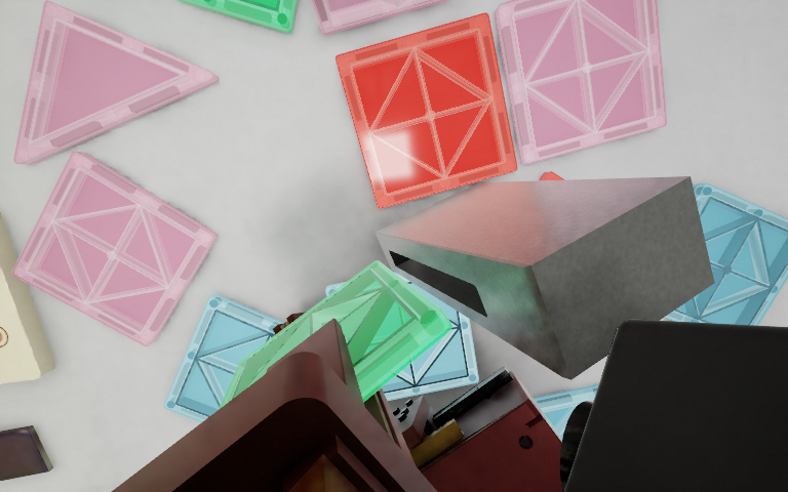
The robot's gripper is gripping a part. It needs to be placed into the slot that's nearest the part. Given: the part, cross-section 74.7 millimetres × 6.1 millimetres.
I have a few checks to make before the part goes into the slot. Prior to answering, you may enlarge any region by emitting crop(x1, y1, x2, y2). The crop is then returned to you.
crop(290, 160, 550, 420)
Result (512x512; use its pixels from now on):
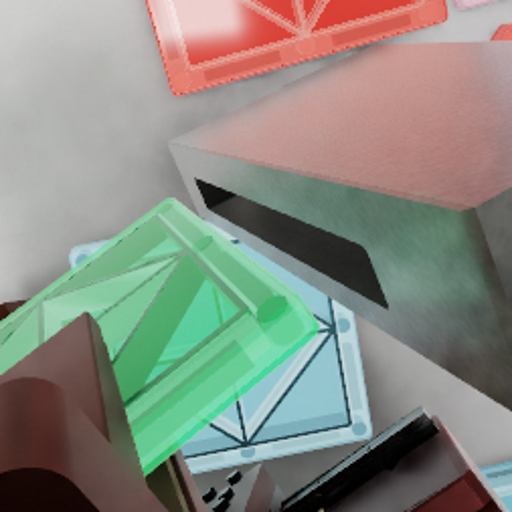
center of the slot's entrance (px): (258, 221)
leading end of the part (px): (224, 241)
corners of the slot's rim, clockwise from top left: (193, 176), (364, 246), (391, 312), (207, 209)
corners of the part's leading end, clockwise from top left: (171, 195), (300, 293), (324, 329), (185, 214)
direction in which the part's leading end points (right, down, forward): [0.79, -0.59, 0.14]
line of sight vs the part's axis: 84°
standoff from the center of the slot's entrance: 5.8 mm
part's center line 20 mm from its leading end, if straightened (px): (123, 293)
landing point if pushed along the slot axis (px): (252, 226)

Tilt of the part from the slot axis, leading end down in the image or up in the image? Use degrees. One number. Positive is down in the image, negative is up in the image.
-10

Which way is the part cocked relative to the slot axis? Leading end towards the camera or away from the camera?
towards

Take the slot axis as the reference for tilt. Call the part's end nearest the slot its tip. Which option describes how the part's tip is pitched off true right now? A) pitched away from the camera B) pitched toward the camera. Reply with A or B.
B

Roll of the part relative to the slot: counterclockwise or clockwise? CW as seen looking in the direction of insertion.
clockwise

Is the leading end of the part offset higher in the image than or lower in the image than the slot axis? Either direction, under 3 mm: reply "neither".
neither

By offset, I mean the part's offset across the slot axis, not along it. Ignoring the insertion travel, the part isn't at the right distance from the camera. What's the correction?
Bring it closer to the camera.
